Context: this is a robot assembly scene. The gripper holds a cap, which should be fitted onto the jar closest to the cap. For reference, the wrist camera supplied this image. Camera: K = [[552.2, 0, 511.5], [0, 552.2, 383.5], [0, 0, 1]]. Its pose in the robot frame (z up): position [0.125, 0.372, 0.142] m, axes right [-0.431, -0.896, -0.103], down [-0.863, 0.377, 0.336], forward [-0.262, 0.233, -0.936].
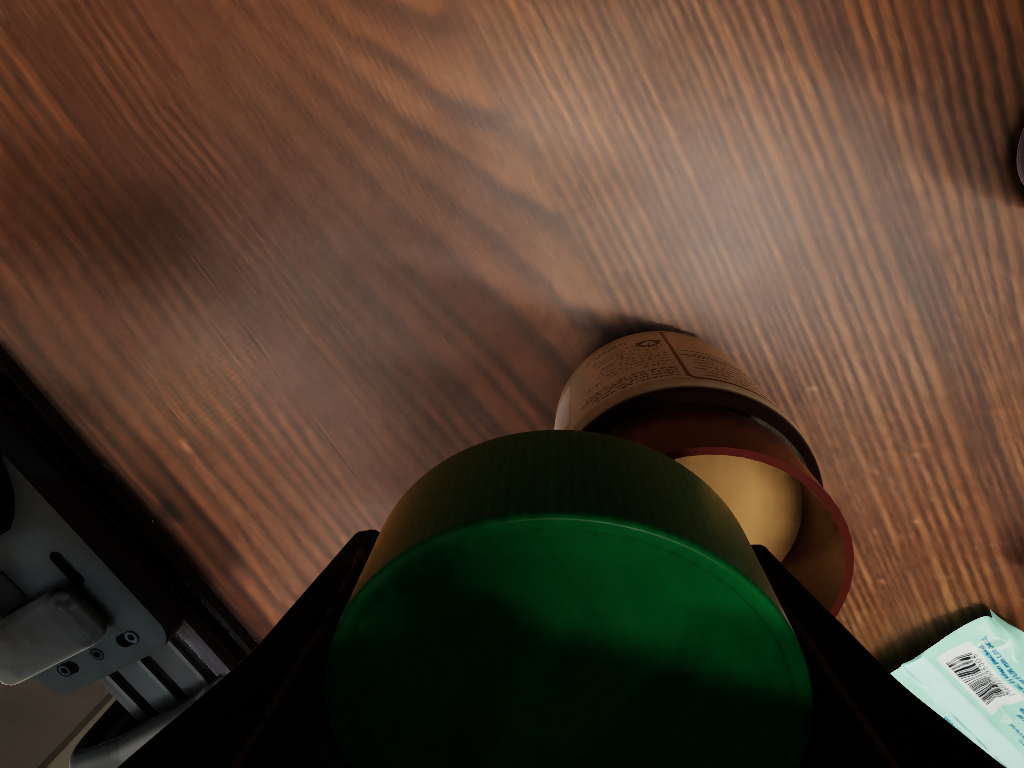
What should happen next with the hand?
Move the cap 27.8 mm right and 12.9 mm away from the camera. Then guide it straight on.
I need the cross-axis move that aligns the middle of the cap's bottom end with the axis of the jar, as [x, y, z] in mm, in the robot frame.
[-19.3, -23.8, 0.0]
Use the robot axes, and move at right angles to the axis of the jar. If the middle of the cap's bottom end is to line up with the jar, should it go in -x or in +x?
-x
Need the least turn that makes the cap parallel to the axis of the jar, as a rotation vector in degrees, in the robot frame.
[-1, 1, 0]
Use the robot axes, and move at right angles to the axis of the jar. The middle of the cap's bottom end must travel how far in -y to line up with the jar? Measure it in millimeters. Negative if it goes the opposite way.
+23.8
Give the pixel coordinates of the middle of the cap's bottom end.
[559, 603]
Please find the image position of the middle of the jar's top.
[702, 573]
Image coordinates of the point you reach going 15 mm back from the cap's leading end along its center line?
[559, 674]
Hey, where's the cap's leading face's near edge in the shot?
[521, 431]
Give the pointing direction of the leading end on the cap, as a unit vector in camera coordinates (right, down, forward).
[0.07, -0.34, 0.94]
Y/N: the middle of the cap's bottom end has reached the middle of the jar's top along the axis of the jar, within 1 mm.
No
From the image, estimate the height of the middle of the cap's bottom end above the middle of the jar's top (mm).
19.9
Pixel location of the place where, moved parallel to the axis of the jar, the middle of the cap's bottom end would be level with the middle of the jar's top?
[561, 536]
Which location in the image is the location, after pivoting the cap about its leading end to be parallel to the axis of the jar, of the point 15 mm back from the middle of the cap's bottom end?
[556, 673]
